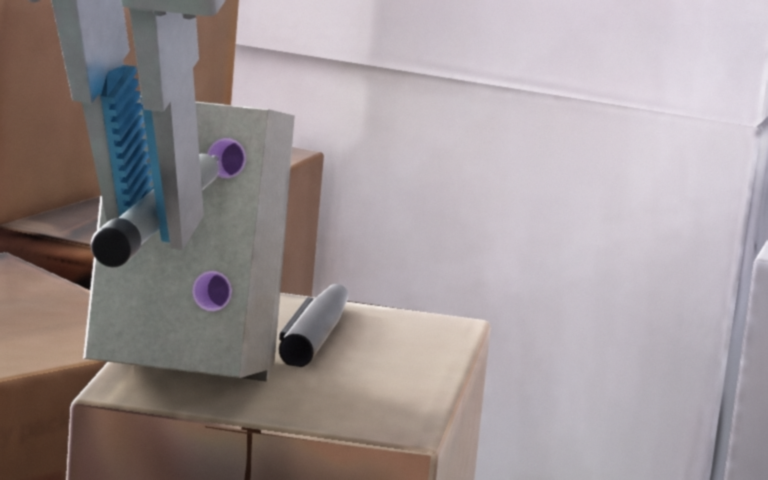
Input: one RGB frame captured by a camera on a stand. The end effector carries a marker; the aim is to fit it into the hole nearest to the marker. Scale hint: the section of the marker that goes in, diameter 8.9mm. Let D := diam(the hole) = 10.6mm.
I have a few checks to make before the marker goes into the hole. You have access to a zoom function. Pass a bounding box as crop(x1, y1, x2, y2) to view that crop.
crop(170, 100, 270, 200)
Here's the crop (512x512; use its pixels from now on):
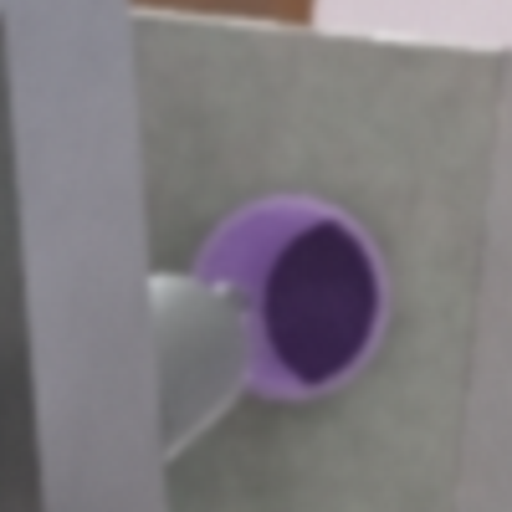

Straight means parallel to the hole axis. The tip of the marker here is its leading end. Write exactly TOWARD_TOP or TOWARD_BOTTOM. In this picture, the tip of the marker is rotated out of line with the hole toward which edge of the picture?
TOWARD_TOP

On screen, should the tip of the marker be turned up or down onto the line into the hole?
down

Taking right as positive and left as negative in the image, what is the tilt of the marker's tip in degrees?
9°

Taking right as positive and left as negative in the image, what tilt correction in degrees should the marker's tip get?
-9°
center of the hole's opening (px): (288, 297)
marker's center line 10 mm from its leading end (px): (174, 351)
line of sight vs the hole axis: 13°
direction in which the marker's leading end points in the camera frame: [0.30, -0.34, 0.89]

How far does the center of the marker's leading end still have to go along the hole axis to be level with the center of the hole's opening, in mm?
Unclear from nearly end-on: about 0 to 38 mm. A look from the side would settle it.
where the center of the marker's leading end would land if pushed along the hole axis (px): (237, 298)
